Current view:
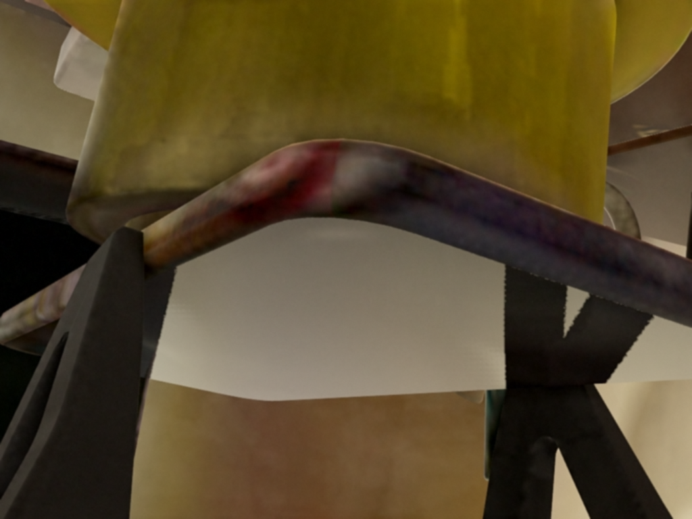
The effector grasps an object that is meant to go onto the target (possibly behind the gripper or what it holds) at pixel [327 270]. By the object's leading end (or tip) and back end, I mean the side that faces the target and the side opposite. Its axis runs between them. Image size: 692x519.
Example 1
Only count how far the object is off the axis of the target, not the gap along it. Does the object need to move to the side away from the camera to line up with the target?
No

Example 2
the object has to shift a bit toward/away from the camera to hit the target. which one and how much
toward, 6 mm

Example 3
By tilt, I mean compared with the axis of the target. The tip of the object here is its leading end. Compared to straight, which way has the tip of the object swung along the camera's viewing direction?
Away from the camera

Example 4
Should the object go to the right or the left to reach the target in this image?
The right
